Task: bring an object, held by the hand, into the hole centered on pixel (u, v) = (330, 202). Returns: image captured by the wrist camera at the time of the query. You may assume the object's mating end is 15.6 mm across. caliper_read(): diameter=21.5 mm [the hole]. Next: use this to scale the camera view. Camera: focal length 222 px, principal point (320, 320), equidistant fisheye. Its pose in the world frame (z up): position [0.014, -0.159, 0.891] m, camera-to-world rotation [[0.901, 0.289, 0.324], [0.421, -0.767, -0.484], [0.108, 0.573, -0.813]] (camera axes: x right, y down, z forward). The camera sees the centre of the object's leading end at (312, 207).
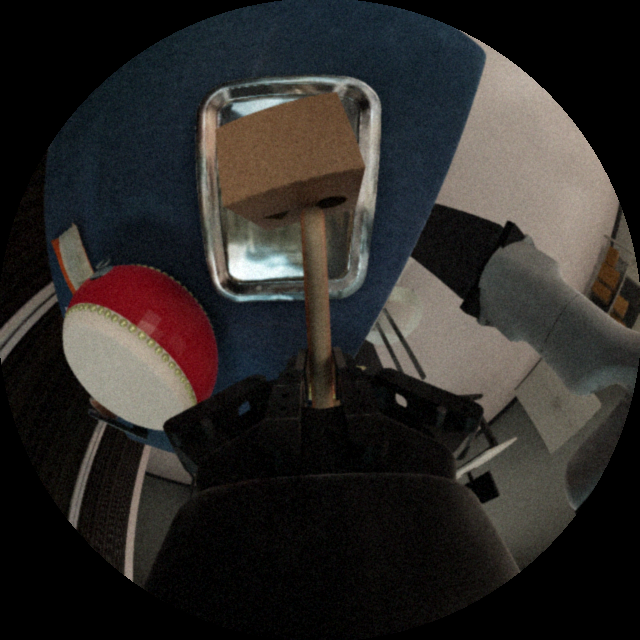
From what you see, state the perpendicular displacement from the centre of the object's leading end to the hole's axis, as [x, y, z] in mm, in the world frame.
[10.6, 7.3, -0.7]
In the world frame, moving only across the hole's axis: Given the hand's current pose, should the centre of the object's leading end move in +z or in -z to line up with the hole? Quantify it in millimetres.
Can't tell exactly from this view: probably between 7.0 mm -z and 3.0 mm +z. I'd look again from closer, or from another side.
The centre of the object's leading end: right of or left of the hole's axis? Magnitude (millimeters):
left, 12.8 mm
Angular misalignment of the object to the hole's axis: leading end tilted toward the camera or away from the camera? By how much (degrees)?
away, 2°
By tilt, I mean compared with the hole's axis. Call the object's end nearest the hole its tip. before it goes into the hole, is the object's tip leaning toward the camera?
no
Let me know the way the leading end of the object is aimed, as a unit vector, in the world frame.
[-0.38, 0.81, -0.44]
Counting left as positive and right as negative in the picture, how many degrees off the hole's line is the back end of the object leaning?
9°
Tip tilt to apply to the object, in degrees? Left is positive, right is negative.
+9°
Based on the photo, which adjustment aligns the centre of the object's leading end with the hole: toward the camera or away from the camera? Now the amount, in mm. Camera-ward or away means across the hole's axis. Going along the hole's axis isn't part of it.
away, 2.1 mm
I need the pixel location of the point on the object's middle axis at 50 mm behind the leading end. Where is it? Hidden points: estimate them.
(315, 281)
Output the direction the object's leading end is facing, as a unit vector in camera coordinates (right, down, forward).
[-0.05, -0.99, -0.16]
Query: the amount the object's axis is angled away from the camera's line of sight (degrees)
70°
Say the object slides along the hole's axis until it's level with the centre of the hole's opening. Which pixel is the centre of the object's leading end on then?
(311, 205)
